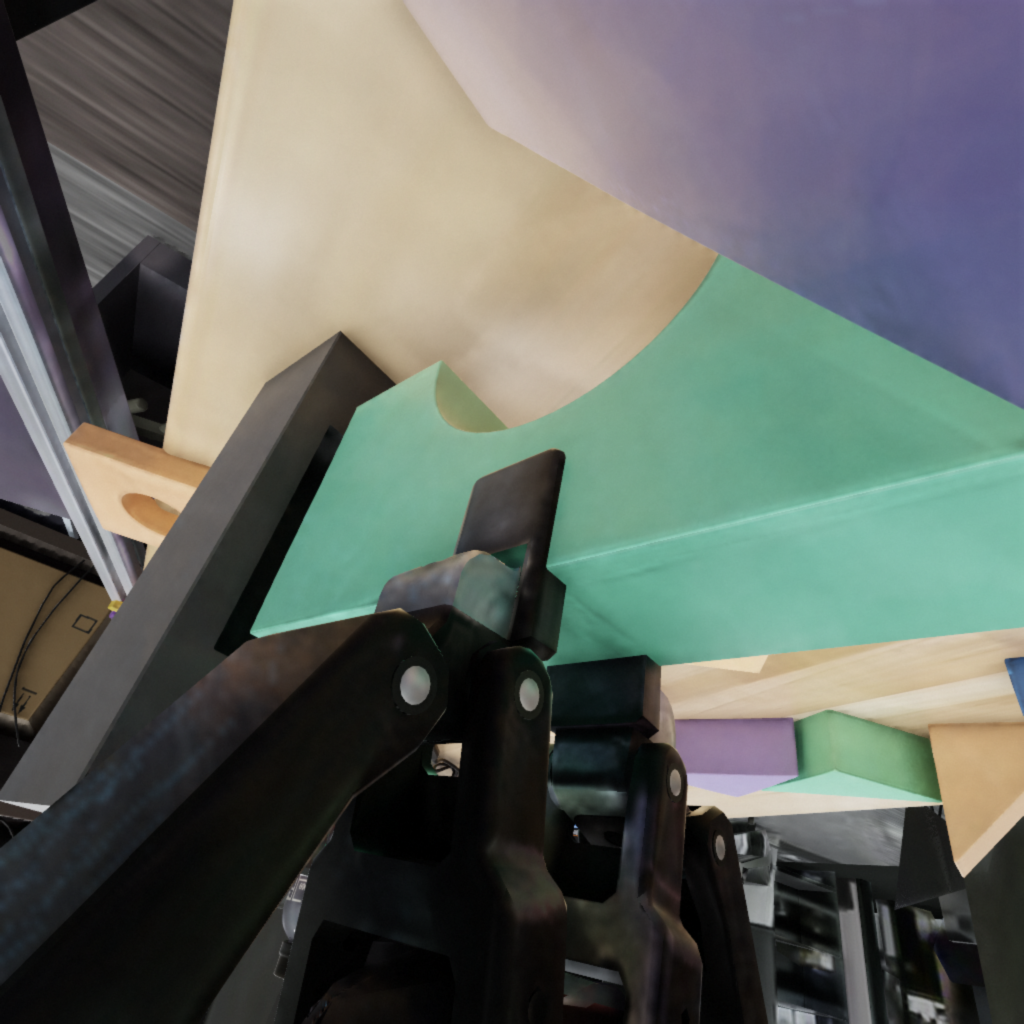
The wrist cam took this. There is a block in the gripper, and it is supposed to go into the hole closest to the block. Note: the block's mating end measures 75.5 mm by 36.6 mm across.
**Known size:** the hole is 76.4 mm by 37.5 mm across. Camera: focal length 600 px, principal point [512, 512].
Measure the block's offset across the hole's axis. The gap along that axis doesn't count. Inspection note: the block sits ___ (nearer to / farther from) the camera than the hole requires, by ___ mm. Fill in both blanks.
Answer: Farther from, 2 mm

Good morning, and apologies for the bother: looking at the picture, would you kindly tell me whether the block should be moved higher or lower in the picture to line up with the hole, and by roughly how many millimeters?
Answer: Lower, by 2 mm

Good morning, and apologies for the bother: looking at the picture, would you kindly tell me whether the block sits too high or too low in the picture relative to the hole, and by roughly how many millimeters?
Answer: Too high, by 2 mm
